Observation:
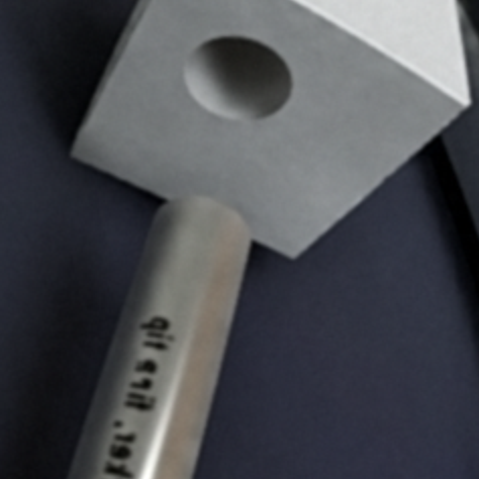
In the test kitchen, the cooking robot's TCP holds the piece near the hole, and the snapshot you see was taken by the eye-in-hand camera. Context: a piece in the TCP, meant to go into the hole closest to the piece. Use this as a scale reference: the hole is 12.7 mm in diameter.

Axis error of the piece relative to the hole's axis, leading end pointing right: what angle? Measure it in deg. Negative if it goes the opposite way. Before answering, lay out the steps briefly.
Leading end at (204, 223)
20 mm back along its center line: (157, 384)
If it were straight, that would be at (165, 385)
The difference has a component of 7.5 px left
At about 10.52 px/mm, that's 7.5 / 10.52 = 0.7 mm
Its back end leans asin(0.7 / 20) = 2° that way, so its leading end points right
=> 2

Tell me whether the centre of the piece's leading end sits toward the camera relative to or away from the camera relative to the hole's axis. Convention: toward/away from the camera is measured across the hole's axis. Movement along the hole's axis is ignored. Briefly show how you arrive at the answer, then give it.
Leading end at (204, 223), hole at (238, 80)
Gap along the axis ≈ 16.2 mm
Pushed straight in, it lands at (227, 124)
Its miss has a component of 45.9 px away from the camera
Scale that way ≈ 6.13 px/mm
Offset = 45.9 / 6.13 = 7.5 mm
=> Away

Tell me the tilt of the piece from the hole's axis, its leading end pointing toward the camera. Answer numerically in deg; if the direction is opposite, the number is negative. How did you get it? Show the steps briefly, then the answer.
If it were straight, the piece would be seen about 52° from end-on
It's seen about 52° from end-on
Its back end leans 52 - 52 = 0°
=> 0

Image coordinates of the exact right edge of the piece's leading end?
(251, 236)

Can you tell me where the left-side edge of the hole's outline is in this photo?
(184, 67)

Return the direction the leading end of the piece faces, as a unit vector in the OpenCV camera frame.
[0.26, -0.84, 0.48]

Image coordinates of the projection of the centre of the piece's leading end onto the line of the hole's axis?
(214, 179)
